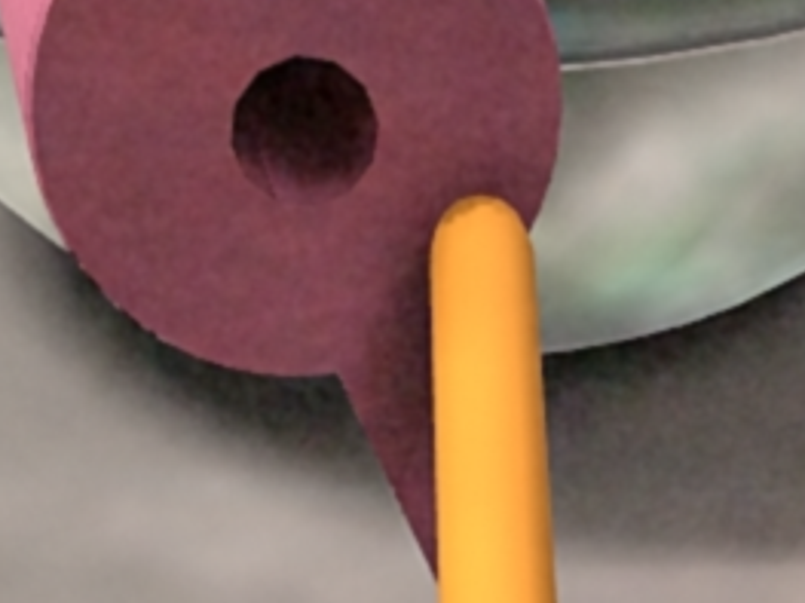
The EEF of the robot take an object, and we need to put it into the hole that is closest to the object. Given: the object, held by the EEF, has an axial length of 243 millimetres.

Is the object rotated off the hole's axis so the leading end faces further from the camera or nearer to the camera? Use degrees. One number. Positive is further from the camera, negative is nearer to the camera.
-9

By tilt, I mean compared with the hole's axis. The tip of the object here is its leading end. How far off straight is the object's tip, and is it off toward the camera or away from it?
9°, toward the camera

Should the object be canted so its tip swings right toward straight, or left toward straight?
Left

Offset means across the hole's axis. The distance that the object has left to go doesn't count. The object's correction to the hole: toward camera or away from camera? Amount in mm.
Toward camera, 9.4 mm.

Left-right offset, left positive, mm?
-7.7 mm

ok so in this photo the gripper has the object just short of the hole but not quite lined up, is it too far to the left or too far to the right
too far to the right
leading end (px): (480, 229)
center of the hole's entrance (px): (305, 133)
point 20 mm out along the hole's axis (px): (372, 309)
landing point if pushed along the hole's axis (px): (474, 216)
